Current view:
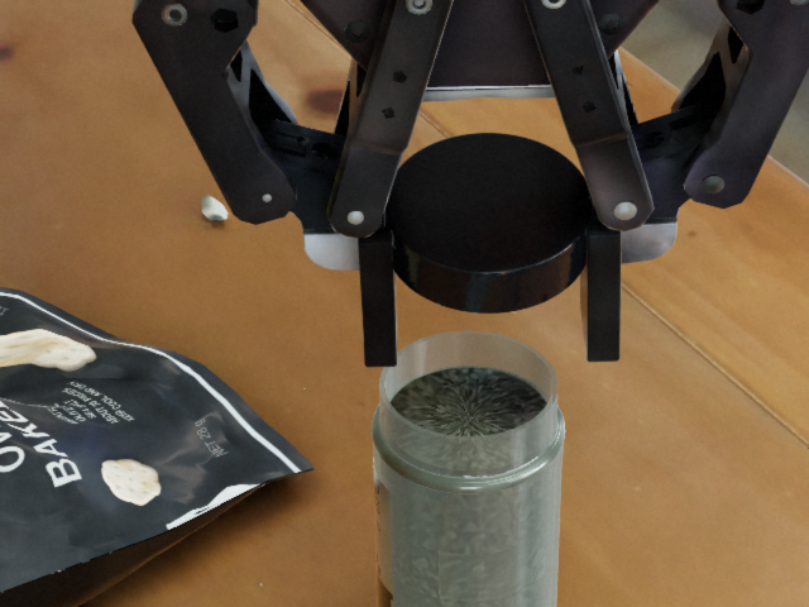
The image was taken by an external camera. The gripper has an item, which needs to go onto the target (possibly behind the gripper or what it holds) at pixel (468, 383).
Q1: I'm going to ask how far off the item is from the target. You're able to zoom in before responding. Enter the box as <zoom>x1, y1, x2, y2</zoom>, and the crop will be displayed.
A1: <zoom>280, 110, 680, 510</zoom>
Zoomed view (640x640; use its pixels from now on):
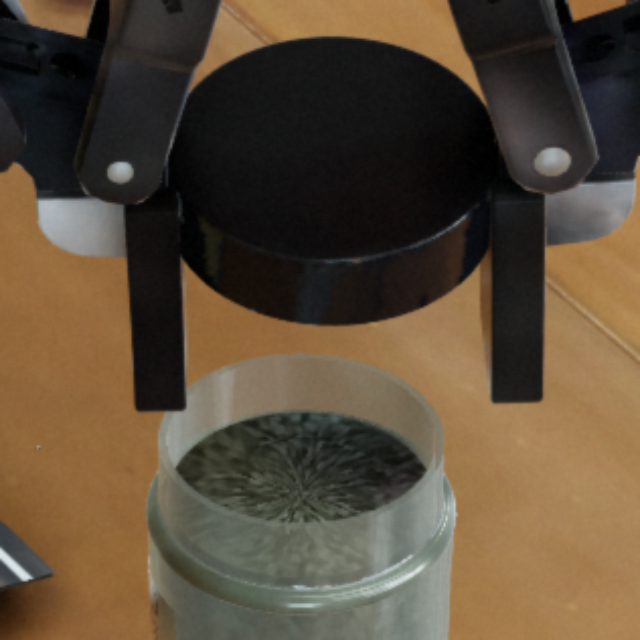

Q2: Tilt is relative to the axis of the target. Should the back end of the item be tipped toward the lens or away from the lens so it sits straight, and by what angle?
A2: Away from the lens, 9°

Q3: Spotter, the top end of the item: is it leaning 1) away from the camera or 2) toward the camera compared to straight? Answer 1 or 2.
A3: 2

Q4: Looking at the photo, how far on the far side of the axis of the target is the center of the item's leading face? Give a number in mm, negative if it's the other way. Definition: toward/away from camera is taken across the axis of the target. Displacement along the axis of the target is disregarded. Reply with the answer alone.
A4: 5.7

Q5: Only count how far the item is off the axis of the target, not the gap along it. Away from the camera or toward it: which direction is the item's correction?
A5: Toward the camera.
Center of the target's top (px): (301, 438)
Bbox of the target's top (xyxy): [159, 353, 444, 527]
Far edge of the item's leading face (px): (332, 99)
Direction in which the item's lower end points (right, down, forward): [0.02, 0.71, 0.71]
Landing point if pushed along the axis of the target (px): (329, 413)
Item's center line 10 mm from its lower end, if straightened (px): (332, 148)
